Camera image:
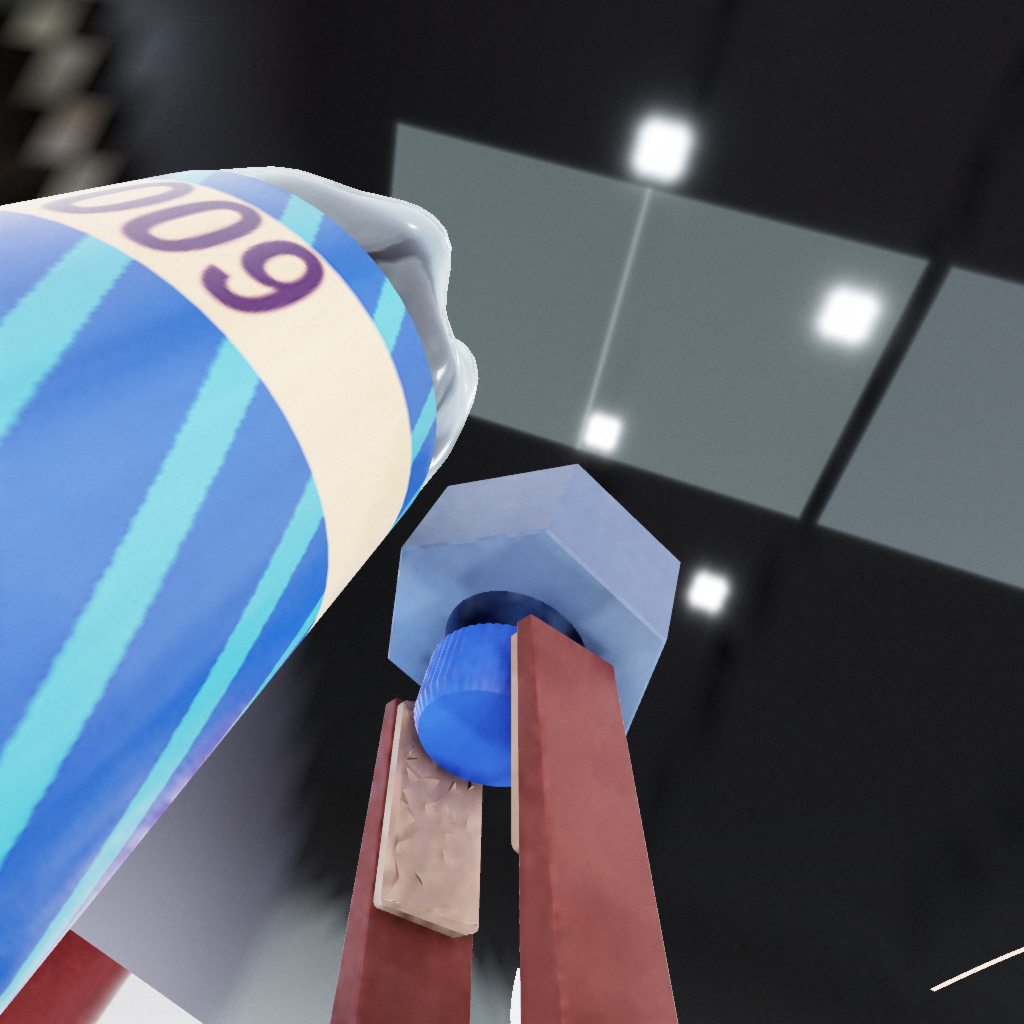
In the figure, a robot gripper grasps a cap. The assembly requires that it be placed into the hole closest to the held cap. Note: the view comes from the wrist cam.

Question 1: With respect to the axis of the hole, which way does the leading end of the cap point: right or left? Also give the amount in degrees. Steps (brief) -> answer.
Leading end at (502, 678)
10 mm back along its center line: (493, 716)
If it were straight, that would be at (486, 713)
The difference has a component of 6.9 px right
At about 5.15 px/mm, that's 6.9 / 5.15 = 1.3 mm
Its back end leans asin(1.3 / 10) = 7° that way, so its leading end points left
So: Left, 7°
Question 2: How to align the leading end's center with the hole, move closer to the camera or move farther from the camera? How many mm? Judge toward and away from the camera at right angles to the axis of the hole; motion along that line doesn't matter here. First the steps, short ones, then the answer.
Leading end at (502, 678), hole at (514, 651)
Gap along the axis ≈ 5.5 mm
Pushed straight in, it lands at (509, 660)
Its miss has a component of 10.6 px farther from the camera
Scale that way ≈ 3.38 px/mm
Offset = 10.6 / 3.38 = 3.1 mm
So: Closer, 3.1 mm
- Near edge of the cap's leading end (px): (523, 628)
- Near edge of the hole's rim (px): (537, 599)
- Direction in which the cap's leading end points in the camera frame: [0.16, -0.55, 0.82]
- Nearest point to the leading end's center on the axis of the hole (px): (507, 668)
